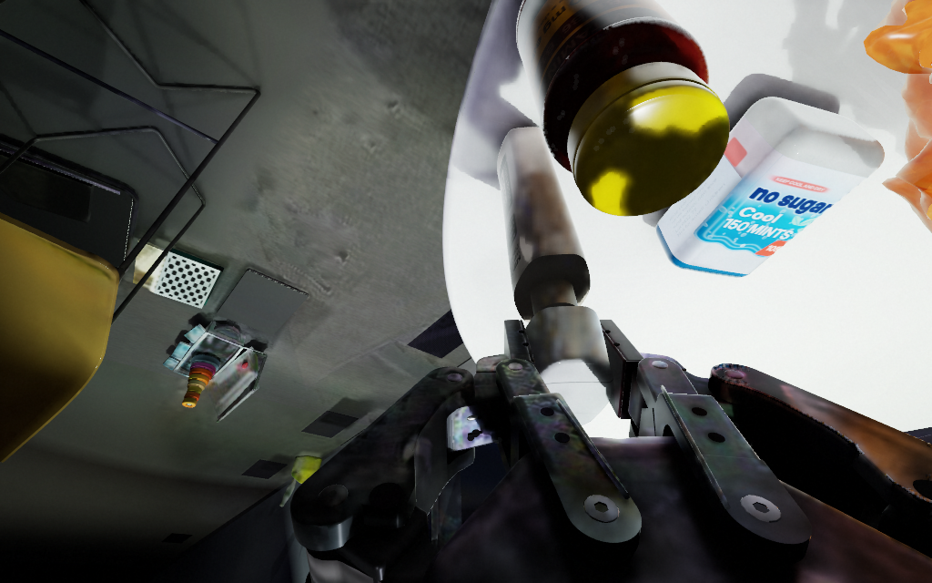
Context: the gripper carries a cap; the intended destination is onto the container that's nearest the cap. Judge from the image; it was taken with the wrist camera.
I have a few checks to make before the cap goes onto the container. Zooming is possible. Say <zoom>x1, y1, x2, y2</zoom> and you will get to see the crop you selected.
<zoom>480, 260, 660, 440</zoom>
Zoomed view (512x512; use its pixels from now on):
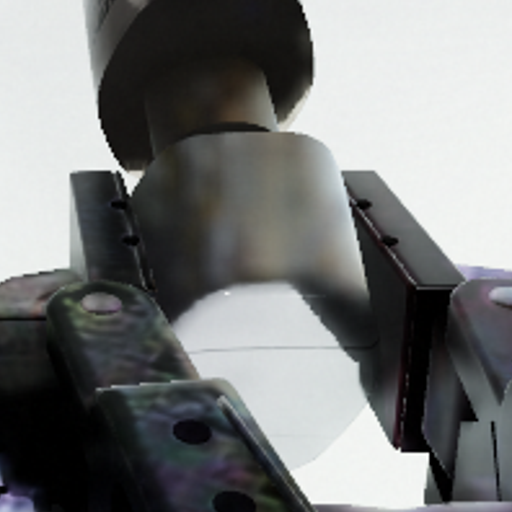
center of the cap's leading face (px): (227, 243)
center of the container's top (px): (221, 161)
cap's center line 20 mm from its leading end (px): (253, 372)
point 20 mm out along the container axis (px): (249, 285)
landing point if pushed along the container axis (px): (212, 171)
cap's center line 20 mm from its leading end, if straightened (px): (256, 379)
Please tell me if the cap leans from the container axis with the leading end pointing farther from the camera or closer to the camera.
farther
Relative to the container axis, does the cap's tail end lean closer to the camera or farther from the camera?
closer
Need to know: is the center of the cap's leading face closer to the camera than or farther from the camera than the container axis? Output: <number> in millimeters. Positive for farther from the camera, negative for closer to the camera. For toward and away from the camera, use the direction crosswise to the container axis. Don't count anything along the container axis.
2.0
